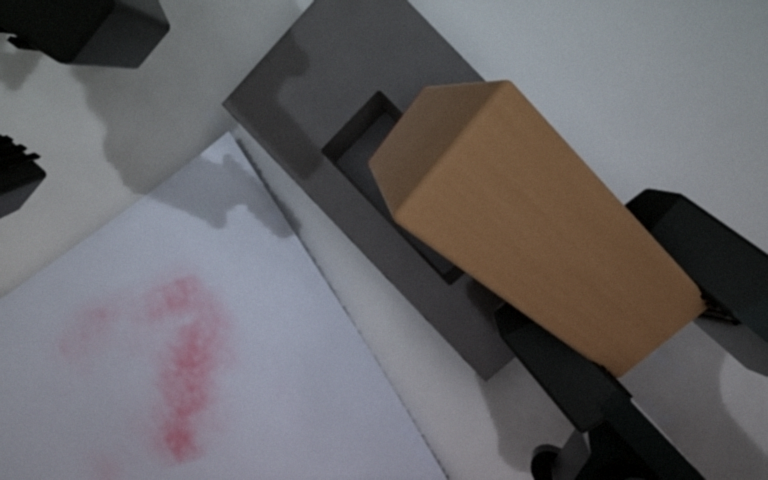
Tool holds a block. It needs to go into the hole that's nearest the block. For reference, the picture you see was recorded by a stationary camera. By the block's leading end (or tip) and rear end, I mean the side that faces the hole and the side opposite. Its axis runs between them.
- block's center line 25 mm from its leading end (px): (555, 252)
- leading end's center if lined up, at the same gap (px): (415, 180)
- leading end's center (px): (478, 197)
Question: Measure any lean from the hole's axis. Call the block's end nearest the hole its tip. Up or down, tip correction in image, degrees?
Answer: Down 20.4°
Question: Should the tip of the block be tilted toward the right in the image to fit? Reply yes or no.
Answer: yes
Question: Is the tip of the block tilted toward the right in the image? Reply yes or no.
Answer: no
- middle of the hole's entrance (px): (414, 188)
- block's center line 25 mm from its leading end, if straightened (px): (518, 184)
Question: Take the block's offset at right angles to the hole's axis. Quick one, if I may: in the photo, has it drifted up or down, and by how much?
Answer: Down, 3.4 mm
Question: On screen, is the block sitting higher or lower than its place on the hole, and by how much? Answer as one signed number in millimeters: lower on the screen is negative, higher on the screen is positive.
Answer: -3.4 mm
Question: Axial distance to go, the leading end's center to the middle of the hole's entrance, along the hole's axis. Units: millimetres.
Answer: Unclear when looking along the axis: roughly 11 to 22 mm. A side view would settle it.
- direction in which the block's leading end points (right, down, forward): [-0.13, -0.41, 0.90]
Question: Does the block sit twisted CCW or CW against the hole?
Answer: It sits twisted 8.1° CCW.
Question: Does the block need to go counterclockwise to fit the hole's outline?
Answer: No
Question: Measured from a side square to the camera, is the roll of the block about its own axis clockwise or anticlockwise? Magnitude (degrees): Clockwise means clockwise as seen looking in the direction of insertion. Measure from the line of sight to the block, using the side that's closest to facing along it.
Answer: clockwise, 4.0 deg
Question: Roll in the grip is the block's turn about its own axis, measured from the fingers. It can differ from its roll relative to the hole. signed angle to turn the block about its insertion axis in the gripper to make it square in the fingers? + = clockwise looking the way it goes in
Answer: +6.9°
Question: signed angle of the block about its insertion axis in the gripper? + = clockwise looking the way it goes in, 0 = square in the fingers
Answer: -6.9°
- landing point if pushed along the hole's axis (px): (464, 201)
